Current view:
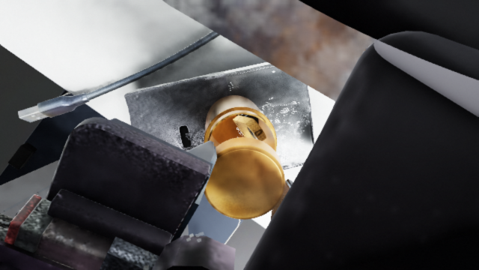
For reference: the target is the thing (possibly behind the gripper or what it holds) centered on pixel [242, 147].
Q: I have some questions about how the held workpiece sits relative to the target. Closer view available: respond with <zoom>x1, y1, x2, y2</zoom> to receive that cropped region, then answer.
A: <zoom>150, 70, 350, 270</zoom>
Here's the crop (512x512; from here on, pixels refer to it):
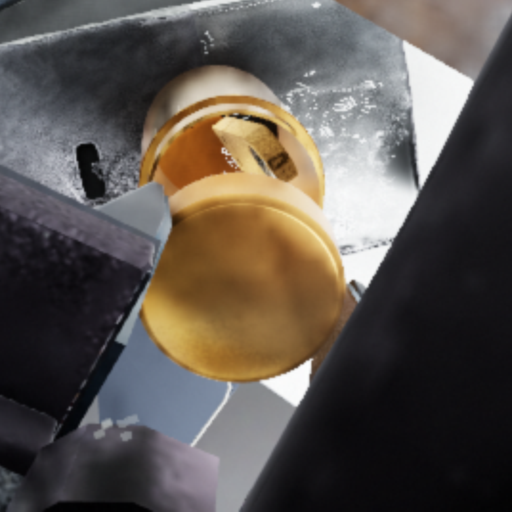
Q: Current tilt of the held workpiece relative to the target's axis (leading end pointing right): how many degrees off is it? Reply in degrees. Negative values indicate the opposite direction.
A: 6.5
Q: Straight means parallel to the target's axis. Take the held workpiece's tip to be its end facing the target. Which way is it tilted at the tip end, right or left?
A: right
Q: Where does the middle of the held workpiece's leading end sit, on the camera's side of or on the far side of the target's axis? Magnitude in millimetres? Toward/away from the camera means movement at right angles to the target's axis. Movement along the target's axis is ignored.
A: Far side, 9.7 mm
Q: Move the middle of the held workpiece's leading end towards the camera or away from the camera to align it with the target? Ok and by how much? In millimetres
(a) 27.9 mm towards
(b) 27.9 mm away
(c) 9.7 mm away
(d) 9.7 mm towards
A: d
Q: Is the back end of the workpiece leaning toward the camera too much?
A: No
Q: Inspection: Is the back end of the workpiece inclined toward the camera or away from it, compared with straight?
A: The back end is inclined 8.0° away from the camera.
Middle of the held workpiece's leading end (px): (239, 265)
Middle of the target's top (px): (236, 198)
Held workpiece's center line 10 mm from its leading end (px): (240, 294)
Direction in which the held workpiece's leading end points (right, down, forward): [0.00, -0.36, 0.93]
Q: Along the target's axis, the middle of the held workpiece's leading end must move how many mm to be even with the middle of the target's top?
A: Can't tell exactly from nearly end-on: about 1 to 18 mm. A look from the side would help.
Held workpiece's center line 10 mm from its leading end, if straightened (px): (244, 284)
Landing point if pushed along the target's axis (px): (236, 255)
